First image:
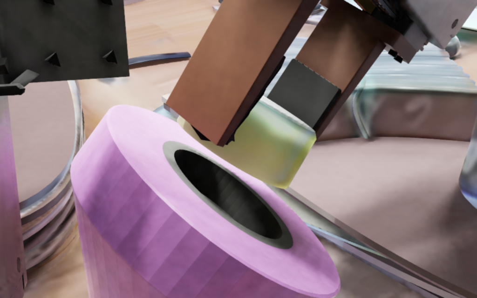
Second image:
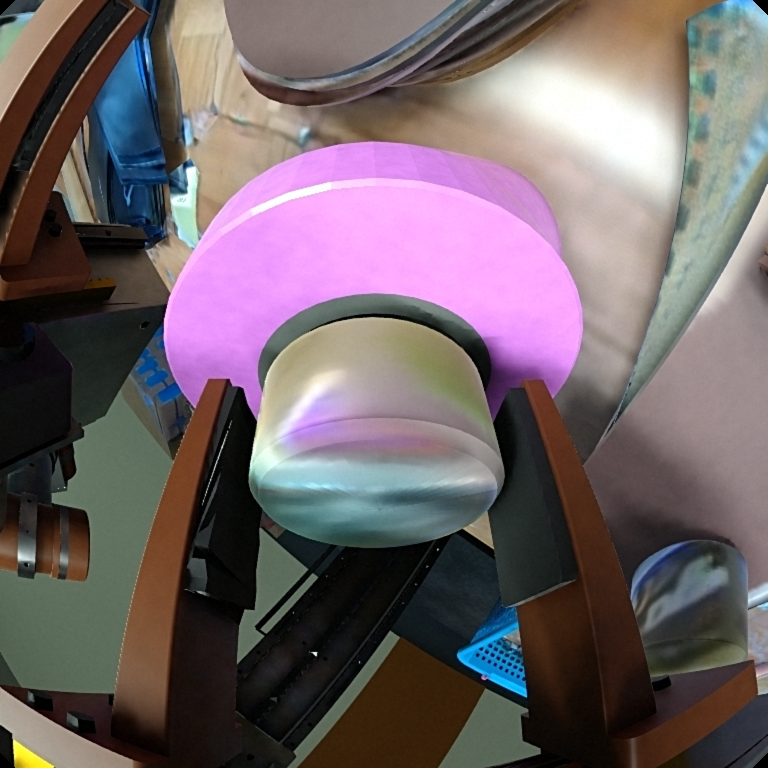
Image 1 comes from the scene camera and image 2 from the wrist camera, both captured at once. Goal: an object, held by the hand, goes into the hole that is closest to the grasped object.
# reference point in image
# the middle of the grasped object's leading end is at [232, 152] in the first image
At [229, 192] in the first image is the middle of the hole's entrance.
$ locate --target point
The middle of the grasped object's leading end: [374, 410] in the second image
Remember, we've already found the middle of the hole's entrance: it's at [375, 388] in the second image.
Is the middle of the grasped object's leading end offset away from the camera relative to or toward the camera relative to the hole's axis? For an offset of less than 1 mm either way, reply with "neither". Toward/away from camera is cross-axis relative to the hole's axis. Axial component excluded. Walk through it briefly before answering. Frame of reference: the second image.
The second image: leading end at [374, 410], hole at [375, 388]
The first image: leading end at [232, 152], hole at [229, 192]
Let g be the gap along the axis, d the offset away from the second image's camera, and s the offset to the right in the second image
s ≈ -0.6 mm
In the second image it looks 4.7 mm out along the axis: 0.81 g + 0.59 d = 4.7
In the first image it looks -8.2 mm across the axis (right is positive): 0.91 d + 0.41 s = -8.2
Solving: g = 12.2 mm, d = -8.7 mm
So: Toward
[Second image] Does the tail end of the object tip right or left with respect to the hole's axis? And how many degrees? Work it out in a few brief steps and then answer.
Leading end at [374, 410]
20 mm back along its center line: [376, 495]
If it were straight, that would be at [377, 500]
The difference has a component of 0.6 px left
At about 5.46 px/mm, that's 0.6 / 5.46 = 0.1 mm
Its tail end leans asin(0.1 / 20) = 0° that way
So: 0 deg
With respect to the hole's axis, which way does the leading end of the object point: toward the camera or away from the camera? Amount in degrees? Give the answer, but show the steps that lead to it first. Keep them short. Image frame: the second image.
If it were straight, the object would be seen about 57° from end-on
It's seen about 50° from end-on
Its tail end leans 57 - 50 = 7° toward the camera, so its leading end points away from the camera
So: Away, 7 deg
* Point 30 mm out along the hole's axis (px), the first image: [278, 130]
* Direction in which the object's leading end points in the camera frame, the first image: [-0.52, 0.84, 0.15]
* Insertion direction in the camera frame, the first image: [-0.61, 0.77, 0.20]
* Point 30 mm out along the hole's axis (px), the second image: [380, 503]
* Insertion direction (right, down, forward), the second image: [-0.05, -0.80, 0.60]
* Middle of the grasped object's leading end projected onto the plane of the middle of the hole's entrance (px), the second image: [372, 366]
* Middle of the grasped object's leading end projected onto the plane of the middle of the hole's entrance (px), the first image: [213, 177]
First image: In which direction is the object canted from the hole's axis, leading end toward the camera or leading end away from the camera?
Toward
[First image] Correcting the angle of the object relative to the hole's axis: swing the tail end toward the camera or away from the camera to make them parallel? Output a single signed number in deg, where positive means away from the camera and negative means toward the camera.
-3
